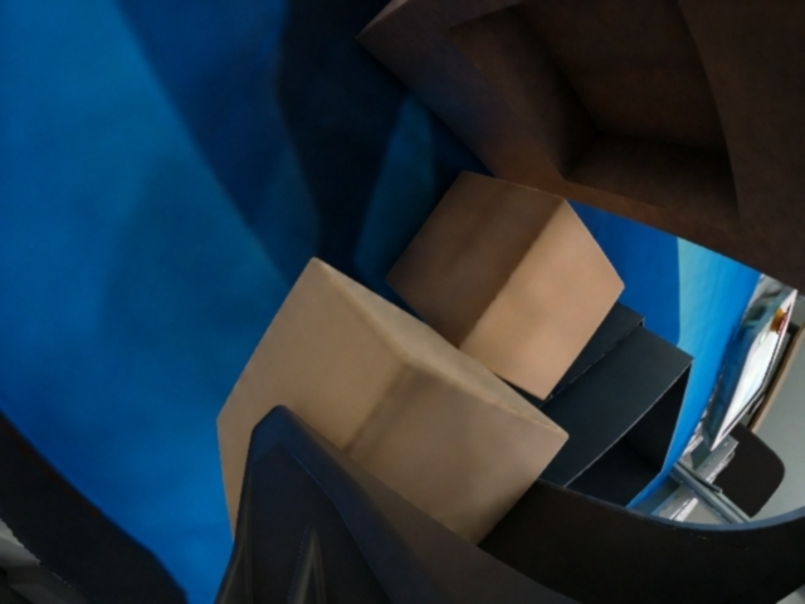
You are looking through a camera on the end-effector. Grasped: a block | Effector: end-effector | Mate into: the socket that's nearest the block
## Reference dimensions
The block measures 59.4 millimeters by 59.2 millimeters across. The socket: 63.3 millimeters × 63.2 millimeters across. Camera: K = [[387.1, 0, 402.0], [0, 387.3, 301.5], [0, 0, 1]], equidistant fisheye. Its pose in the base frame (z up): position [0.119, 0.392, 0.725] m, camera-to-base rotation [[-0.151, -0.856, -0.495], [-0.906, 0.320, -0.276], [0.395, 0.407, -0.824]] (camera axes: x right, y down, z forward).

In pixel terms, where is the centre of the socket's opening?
(597, 116)
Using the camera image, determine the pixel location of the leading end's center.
(438, 344)
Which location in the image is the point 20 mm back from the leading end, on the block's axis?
(394, 407)
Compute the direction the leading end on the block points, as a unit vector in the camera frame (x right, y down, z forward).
[0.56, -0.83, -0.06]
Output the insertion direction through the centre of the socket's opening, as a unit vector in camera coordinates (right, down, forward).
[0.60, -0.79, -0.10]
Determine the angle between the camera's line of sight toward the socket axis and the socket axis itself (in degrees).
56°
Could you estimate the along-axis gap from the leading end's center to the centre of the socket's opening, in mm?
65 mm
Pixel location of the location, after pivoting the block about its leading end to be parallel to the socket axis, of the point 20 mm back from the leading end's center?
(390, 403)
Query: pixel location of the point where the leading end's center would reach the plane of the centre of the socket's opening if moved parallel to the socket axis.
(585, 147)
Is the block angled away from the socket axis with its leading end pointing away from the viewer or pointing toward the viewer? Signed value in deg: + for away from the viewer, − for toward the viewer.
2
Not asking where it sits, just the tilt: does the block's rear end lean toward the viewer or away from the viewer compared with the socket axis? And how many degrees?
Toward, 2°
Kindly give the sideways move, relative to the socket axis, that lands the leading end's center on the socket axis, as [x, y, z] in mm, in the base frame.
[9.7, 7.9, 11.3]
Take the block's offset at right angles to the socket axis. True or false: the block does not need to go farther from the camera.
True
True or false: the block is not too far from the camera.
False
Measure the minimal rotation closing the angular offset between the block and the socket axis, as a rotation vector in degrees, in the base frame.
[-3, -3, -1]
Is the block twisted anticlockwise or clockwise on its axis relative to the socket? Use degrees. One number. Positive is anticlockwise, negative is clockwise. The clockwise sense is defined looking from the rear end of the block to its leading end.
-1
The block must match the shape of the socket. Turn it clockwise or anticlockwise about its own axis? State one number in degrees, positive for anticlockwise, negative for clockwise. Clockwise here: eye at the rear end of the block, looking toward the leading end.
1
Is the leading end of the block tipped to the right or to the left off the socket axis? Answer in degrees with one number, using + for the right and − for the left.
-4
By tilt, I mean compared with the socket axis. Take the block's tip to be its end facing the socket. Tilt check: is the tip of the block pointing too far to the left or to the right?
left
